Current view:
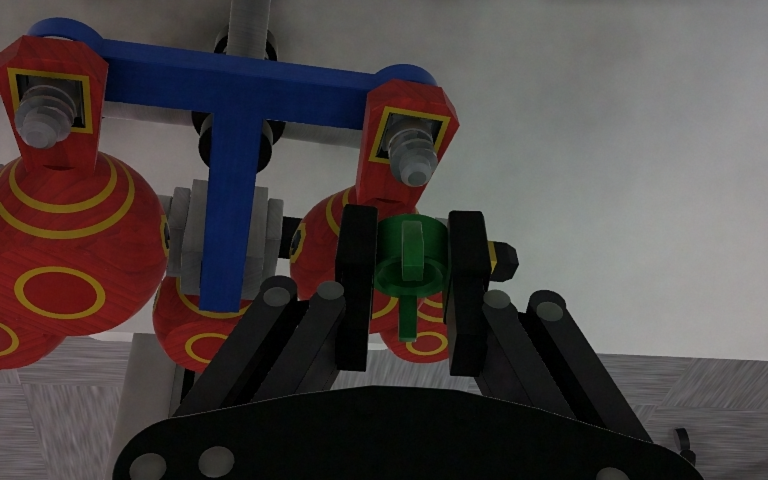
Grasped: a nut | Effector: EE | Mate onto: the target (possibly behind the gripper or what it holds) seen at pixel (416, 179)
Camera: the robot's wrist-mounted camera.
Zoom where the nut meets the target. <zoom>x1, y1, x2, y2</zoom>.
<zoom>280, 120, 510, 350</zoom>
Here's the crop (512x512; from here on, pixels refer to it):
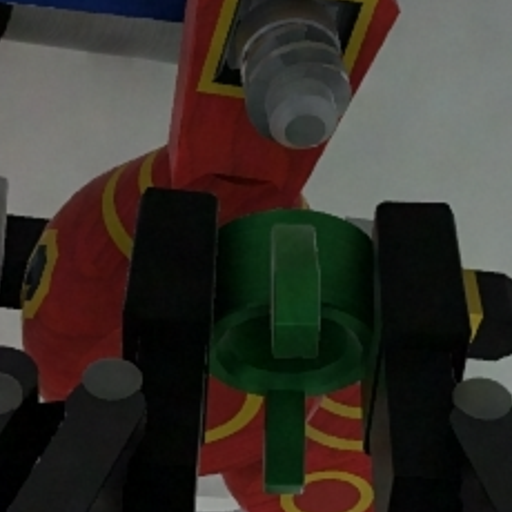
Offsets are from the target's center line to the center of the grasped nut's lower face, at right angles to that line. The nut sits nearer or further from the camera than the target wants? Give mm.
Further, 6.8 mm.
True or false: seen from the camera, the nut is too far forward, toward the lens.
False
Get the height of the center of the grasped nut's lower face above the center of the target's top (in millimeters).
10.7 mm
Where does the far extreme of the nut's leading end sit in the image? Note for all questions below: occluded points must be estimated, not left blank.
(297, 307)
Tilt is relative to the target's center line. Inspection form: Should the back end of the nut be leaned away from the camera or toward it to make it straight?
The back end should be leaned 10° toward the camera.
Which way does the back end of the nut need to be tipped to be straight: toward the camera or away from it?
The back end needs to be tipped toward the camera.
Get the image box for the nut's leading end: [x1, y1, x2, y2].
[198, 204, 379, 308]
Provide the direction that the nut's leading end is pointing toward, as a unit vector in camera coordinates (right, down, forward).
[0.02, -0.82, 0.57]
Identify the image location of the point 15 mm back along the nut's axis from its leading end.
(289, 388)
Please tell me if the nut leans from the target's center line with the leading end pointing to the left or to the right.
right
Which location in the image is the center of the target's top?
(303, 132)
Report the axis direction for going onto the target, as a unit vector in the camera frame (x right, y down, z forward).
[-0.06, -0.71, 0.71]
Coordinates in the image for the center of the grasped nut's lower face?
(288, 258)
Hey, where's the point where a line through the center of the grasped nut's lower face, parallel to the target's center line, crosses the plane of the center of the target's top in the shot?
(279, 186)
